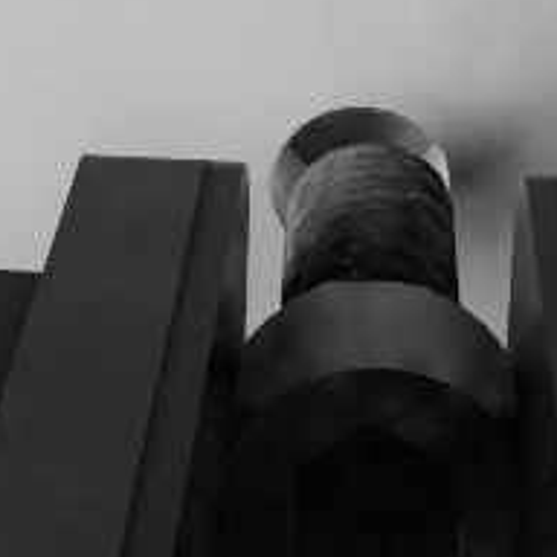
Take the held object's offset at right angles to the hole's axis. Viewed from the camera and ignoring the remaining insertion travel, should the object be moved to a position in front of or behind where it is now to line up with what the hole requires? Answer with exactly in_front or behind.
behind
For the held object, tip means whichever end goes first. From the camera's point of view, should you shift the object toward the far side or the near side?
The far side
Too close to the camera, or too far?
Too close.
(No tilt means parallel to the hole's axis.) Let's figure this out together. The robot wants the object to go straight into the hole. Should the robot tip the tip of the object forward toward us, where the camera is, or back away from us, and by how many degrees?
Forward toward us, 3 degrees.
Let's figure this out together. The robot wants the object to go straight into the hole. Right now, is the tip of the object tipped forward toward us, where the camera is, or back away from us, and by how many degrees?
Back away from us, 3 degrees.
